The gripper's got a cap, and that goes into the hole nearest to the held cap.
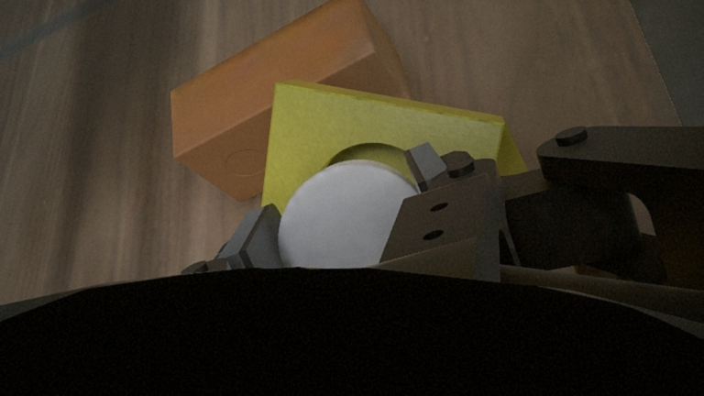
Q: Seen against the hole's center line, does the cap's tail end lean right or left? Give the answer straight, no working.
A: Right

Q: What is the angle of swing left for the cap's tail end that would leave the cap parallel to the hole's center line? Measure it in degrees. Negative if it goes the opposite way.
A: 8

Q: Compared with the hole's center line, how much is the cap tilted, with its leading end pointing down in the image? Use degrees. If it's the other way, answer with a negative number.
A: 8

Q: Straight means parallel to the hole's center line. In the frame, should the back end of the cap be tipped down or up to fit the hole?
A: down

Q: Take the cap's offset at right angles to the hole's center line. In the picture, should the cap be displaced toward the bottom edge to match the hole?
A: Yes

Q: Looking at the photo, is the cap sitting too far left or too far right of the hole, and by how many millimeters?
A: Too far right, 2.3 mm
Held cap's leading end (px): (359, 229)
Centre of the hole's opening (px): (374, 208)
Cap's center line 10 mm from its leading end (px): (357, 236)
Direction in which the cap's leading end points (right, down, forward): [0.07, -0.11, 0.99]
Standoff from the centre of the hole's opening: 35.5 mm
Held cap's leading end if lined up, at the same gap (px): (351, 243)
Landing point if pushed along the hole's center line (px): (381, 196)
